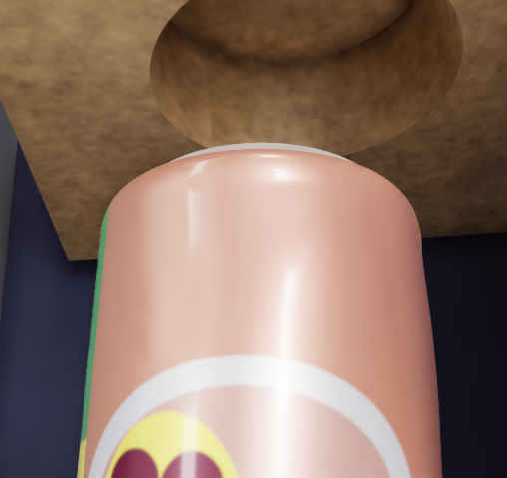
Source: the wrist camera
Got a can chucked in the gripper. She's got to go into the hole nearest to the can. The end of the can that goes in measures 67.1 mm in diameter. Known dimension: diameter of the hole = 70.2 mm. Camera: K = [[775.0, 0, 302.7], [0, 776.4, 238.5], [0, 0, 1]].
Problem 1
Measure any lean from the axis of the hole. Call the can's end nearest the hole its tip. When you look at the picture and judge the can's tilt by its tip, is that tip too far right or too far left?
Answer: The tip is too far right.
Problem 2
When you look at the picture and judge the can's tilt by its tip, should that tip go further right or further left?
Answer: The tip should go further left.
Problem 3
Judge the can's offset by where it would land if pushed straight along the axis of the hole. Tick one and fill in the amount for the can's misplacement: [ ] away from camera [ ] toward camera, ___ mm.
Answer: Away from camera, 6 mm
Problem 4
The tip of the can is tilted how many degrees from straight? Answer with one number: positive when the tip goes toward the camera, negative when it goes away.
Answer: +5°
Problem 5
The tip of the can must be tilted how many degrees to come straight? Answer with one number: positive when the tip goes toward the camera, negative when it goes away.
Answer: -5°
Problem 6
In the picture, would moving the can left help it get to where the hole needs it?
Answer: No
